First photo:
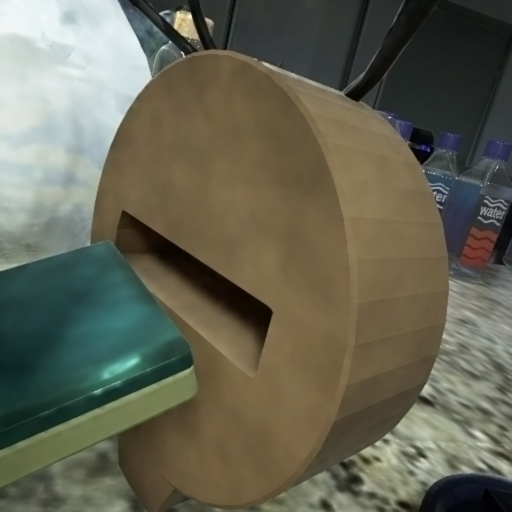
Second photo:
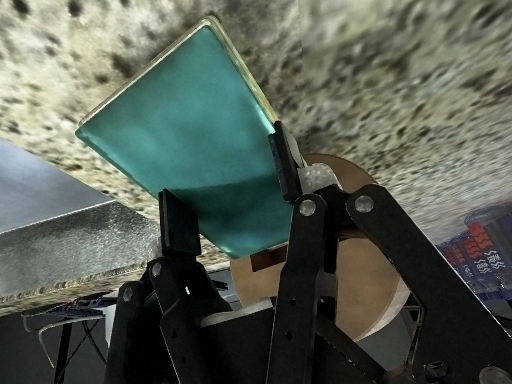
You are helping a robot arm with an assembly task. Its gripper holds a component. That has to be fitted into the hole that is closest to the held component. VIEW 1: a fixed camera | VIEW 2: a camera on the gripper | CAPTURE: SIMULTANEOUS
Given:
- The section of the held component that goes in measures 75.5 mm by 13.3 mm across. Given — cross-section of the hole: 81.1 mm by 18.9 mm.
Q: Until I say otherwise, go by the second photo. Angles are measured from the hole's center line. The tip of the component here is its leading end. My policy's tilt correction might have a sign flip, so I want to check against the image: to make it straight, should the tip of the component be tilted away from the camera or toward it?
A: The tip should be tilted away from the camera.

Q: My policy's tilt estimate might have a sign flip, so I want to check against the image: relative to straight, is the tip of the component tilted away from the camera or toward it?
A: The tip is tilted toward the camera.

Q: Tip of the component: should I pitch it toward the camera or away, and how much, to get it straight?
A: Away, 2.5°

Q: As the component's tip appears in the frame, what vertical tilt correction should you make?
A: Tip tilted up

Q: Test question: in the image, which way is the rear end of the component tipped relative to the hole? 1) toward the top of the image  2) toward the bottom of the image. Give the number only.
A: 1

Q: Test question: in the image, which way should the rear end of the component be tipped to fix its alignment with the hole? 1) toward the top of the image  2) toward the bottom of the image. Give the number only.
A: 2

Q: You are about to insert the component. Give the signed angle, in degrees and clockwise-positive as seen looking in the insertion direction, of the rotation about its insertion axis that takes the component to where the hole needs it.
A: +3.3°

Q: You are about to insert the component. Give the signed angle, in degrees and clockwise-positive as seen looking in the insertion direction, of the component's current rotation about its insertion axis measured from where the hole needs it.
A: -3.3°

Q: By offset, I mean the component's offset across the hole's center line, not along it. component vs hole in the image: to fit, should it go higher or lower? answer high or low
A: low

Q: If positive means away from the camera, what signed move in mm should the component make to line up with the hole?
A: -5 mm

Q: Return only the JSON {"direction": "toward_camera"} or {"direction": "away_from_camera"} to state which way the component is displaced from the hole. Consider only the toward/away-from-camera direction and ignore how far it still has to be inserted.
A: {"direction": "away_from_camera"}
